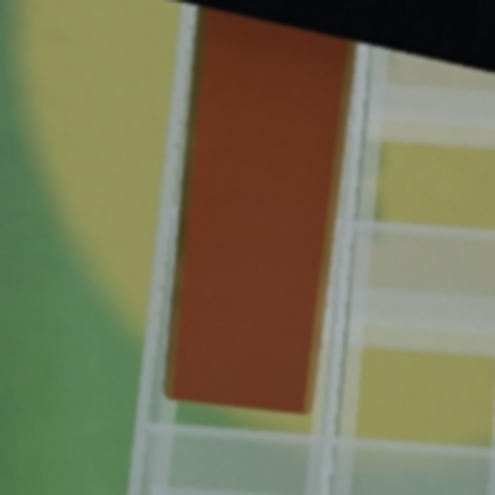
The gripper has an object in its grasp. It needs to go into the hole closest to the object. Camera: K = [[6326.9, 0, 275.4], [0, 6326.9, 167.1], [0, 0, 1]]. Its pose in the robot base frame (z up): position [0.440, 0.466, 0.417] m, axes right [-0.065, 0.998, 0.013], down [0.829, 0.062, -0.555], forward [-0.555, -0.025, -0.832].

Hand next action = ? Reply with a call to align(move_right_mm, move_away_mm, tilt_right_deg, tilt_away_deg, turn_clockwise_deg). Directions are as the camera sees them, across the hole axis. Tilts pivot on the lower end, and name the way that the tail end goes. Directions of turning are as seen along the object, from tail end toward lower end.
align(-0.1, 0.6, -3, -4, -2)
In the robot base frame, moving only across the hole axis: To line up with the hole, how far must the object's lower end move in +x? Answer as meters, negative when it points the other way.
-0.001
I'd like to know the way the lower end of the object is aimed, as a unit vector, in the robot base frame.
[0.08, -0.05, -1.00]
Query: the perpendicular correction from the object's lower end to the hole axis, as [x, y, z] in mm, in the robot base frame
[-0.6, -0.1, 0.0]
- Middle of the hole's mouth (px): (246, 322)
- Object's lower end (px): (247, 318)
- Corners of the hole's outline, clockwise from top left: (170, 217), (339, 227), (325, 431), (151, 420)
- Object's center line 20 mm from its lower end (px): (265, 154)
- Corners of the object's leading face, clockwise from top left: (184, 218), (332, 235), (312, 420), (161, 403)
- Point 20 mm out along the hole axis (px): (249, 175)
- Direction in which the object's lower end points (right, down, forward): [-0.07, 0.62, 0.79]
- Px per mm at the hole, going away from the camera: 11.2
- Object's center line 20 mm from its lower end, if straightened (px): (250, 170)
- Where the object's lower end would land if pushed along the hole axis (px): (247, 329)
